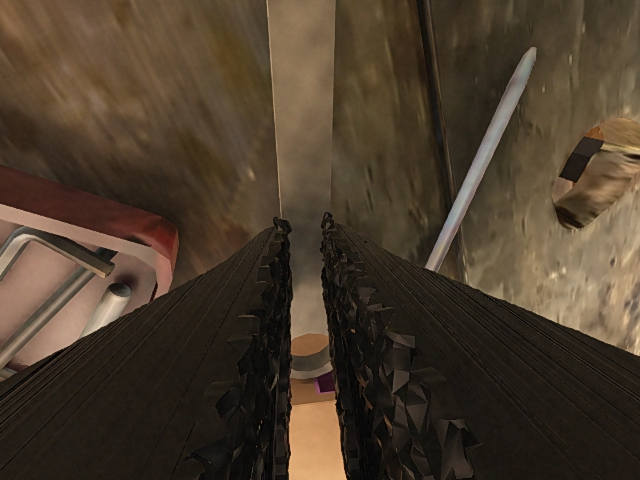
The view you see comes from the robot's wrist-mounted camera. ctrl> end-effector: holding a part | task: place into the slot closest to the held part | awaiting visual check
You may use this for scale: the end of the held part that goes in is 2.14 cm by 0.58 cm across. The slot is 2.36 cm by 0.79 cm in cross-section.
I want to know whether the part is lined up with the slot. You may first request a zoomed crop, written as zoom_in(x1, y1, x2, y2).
zoom_in(120, 110, 480, 470)
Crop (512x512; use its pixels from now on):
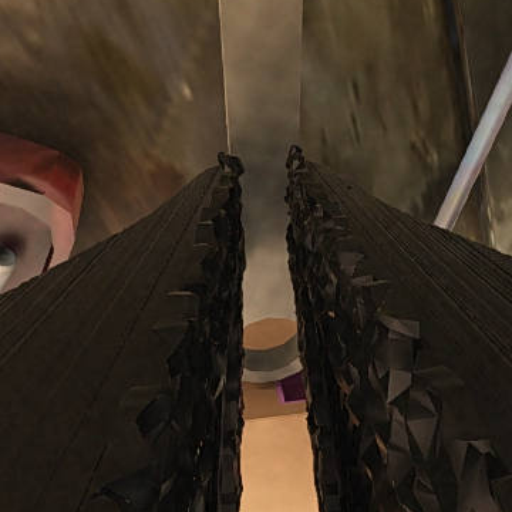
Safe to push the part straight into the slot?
No. Tilt the part's rear end 3 deg right and 5 deg to the far side, pivoting on its leading end. Move the part 14.6 mm right and 2.1 mm to the far side. Then guide it straight in.
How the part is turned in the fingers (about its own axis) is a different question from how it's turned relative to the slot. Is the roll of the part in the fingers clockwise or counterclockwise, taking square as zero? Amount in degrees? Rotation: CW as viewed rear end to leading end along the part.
counterclockwise, 6 deg
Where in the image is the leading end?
[267, 369]
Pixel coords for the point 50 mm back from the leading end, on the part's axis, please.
[264, 164]
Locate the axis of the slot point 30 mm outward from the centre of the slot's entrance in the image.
[351, 267]
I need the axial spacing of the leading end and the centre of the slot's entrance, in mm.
2.7 mm
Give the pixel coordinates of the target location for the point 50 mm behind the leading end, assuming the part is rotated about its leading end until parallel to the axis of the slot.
[281, 153]
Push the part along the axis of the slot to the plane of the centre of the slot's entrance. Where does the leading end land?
[266, 379]
